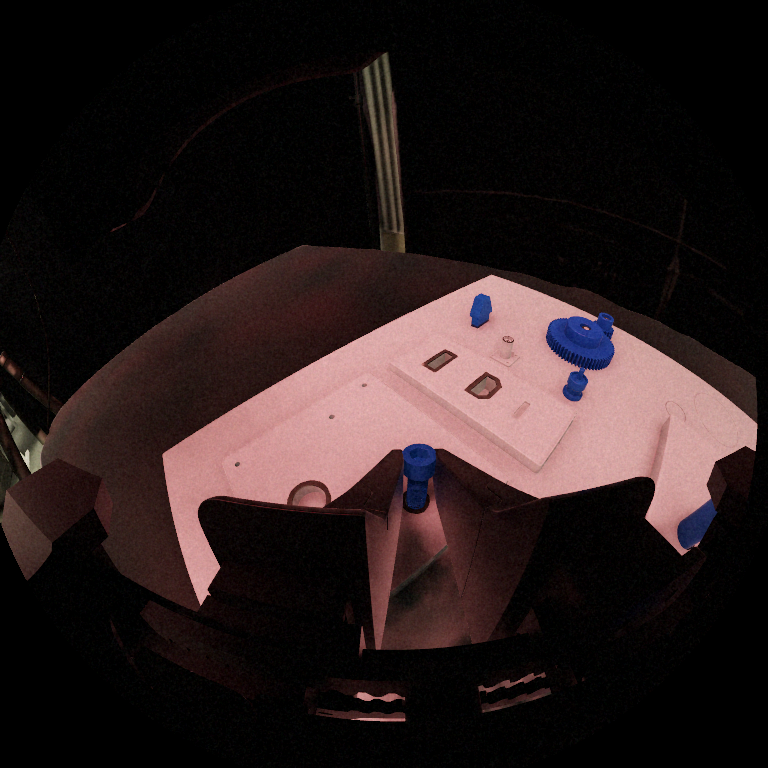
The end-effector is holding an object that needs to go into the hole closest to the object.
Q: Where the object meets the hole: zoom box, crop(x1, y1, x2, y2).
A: crop(380, 420, 480, 520)
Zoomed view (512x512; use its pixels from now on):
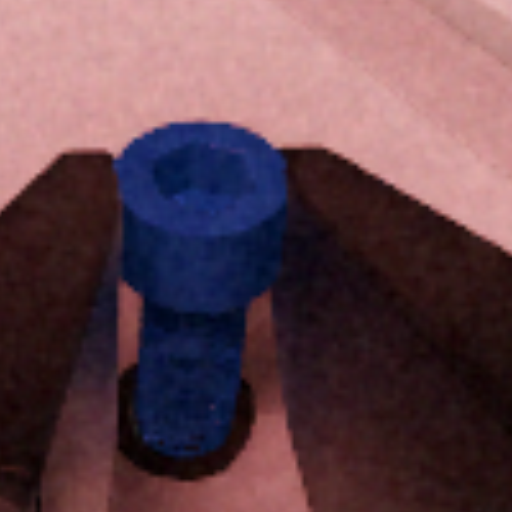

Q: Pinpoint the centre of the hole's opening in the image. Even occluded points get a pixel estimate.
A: [181, 412]

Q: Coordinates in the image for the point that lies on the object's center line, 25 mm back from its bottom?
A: [200, 207]

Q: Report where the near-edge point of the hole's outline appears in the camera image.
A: [182, 459]

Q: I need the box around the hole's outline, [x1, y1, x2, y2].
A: [130, 367, 232, 459]

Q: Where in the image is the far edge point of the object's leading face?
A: [181, 382]

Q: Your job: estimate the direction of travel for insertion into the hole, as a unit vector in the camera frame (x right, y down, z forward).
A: [0.10, 0.73, 0.67]

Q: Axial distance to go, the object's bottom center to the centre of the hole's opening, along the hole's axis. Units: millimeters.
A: 2 mm

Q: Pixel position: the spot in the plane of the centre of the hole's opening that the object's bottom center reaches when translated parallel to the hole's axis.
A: [183, 429]

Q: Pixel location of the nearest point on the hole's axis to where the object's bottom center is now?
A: [180, 402]

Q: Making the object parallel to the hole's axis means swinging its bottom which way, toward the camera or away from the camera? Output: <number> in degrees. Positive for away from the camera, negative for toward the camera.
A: 15

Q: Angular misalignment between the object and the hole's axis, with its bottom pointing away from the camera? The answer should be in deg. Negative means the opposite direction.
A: -15

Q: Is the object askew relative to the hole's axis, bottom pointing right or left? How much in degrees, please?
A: left, 4°

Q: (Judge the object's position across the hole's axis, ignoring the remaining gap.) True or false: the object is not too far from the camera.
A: True

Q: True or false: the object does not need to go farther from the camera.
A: False
